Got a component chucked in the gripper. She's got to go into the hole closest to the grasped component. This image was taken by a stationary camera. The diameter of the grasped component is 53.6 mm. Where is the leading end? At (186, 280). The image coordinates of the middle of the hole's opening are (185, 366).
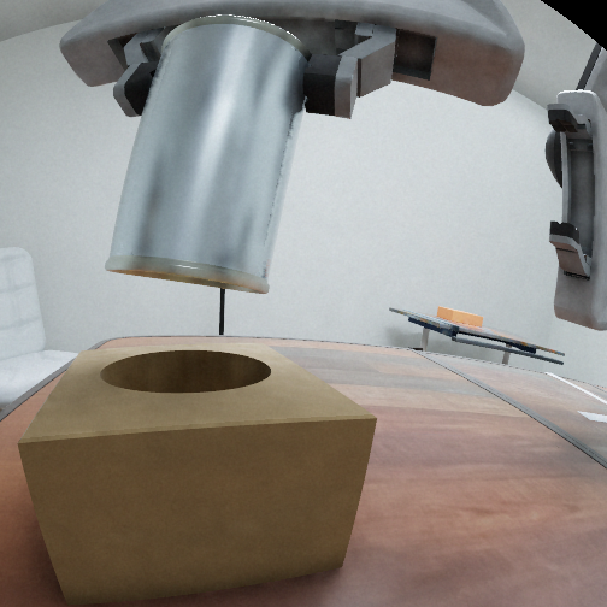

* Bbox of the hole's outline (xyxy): [100, 350, 271, 392]
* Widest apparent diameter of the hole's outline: 171 px
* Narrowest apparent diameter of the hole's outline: 43 px
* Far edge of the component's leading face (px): (185, 282)
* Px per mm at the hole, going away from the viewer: 0.7
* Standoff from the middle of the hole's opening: 30 mm
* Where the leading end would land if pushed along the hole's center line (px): (185, 366)
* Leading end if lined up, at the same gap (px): (186, 280)
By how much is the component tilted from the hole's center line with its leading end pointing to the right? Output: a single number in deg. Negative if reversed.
-9.1
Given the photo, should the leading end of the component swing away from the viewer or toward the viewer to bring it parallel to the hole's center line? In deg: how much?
3.1° away
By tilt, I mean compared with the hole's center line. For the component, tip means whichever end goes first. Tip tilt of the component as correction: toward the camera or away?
As correction, the tip should be tilted 3.1° away from the camera.
